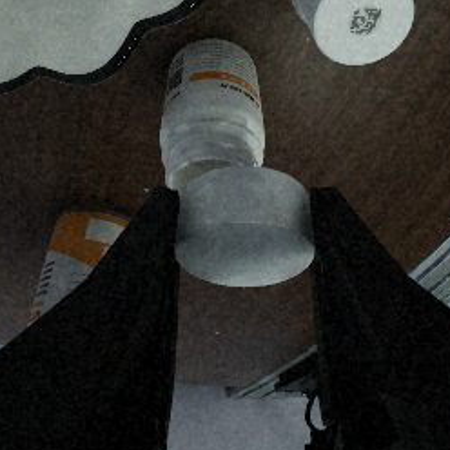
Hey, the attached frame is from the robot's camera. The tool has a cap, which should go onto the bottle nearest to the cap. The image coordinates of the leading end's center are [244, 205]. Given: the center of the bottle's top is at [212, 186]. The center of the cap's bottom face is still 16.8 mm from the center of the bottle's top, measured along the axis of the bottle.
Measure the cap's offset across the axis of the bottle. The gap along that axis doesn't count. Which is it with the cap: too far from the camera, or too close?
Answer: Too close to the camera, 12.8 mm.
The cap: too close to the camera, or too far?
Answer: Too close
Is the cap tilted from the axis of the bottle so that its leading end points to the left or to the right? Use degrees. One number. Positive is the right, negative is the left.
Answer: 3.2
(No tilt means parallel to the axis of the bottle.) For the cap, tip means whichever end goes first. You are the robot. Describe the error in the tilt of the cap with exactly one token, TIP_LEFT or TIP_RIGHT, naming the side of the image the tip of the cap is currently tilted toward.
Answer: TIP_RIGHT
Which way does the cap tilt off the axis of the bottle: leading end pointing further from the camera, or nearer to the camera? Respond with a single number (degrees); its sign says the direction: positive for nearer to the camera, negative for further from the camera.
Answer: 0.4
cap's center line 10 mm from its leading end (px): [244, 241]
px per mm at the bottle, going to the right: 3.6
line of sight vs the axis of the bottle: 50.7°
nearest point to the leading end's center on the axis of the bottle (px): [212, 235]
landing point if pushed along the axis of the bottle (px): [241, 154]
